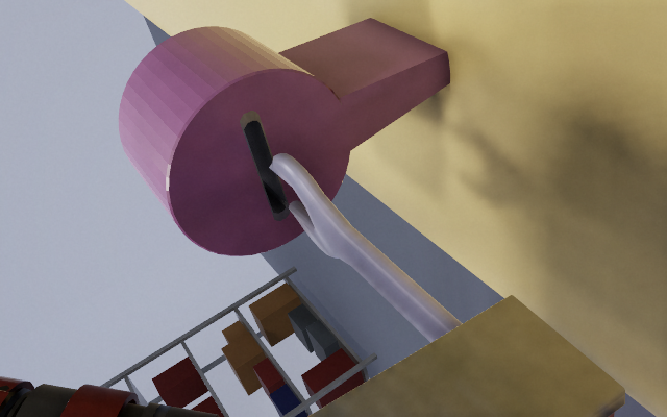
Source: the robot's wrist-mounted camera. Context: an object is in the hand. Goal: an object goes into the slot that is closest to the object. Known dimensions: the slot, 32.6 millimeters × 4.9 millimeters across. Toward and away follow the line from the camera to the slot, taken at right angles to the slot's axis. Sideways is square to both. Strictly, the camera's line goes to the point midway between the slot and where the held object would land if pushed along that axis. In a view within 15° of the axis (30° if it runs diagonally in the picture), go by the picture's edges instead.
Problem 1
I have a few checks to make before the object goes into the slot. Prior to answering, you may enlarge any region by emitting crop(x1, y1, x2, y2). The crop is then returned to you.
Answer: crop(200, 50, 560, 410)
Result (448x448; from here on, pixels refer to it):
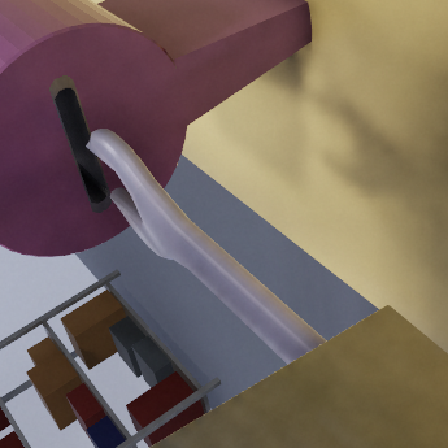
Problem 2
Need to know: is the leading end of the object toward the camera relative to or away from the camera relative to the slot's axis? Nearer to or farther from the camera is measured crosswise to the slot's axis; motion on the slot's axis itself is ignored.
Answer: Away
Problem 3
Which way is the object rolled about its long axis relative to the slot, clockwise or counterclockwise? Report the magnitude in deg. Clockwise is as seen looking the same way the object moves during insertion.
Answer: Counterclockwise, 4.4°
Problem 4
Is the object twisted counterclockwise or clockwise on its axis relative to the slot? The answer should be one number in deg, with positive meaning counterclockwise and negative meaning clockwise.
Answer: 4.4
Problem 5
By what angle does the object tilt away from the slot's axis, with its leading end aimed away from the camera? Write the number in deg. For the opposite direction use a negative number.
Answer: 4.7
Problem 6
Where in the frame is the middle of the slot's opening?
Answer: [83, 148]
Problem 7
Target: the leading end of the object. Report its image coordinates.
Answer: [102, 164]
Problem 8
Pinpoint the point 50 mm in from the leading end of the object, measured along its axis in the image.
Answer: [223, 276]
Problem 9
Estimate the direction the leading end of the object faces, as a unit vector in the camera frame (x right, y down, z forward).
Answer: [-0.49, -0.43, 0.76]
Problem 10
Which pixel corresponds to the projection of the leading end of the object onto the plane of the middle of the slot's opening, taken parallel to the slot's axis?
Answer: [95, 157]
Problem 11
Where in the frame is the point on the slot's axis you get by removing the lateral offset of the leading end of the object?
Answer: [90, 155]
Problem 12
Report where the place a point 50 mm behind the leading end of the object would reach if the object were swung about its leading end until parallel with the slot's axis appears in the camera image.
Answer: [234, 285]
